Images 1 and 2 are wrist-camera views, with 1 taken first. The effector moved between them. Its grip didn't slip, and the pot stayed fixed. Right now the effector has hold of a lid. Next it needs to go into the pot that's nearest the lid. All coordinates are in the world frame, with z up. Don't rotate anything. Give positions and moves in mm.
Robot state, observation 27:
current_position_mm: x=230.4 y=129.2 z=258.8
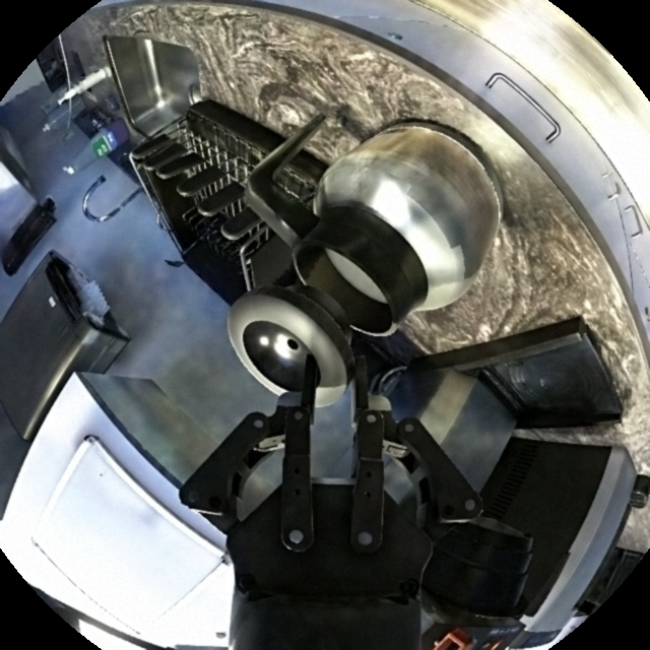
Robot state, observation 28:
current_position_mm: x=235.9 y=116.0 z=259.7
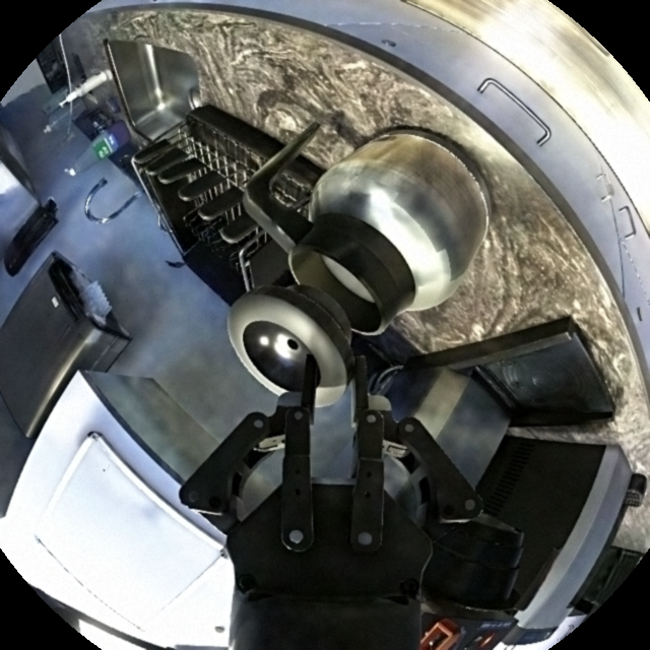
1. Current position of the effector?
x=235.9 y=116.0 z=259.7
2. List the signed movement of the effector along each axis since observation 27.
x=5.5 y=-13.2 z=0.9
